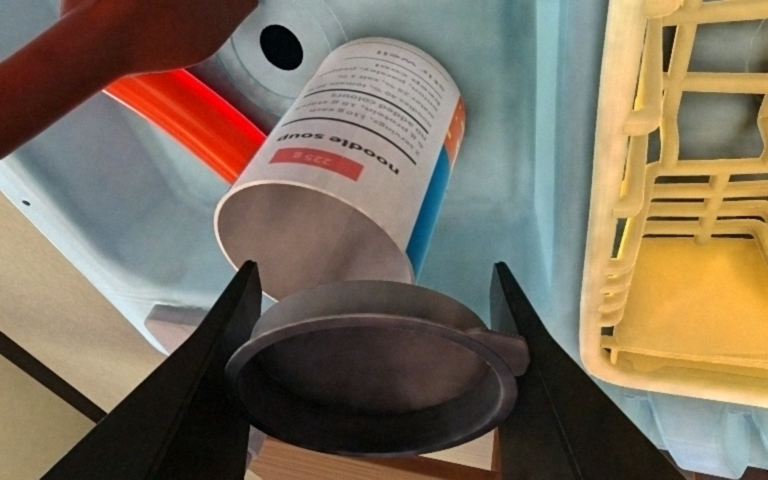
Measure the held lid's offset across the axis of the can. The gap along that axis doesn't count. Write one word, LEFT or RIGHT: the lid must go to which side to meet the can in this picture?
LEFT
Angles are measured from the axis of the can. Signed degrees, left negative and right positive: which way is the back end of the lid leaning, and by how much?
+13.8°
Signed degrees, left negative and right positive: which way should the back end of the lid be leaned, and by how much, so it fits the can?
-13.8°
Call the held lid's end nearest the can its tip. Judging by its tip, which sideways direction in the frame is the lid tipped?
Left
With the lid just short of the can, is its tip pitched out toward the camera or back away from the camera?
Back away from the camera
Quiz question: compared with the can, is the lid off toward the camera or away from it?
Toward it
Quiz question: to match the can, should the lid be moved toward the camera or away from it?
Away from it
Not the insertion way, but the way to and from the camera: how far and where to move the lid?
10 mm farther from the camera
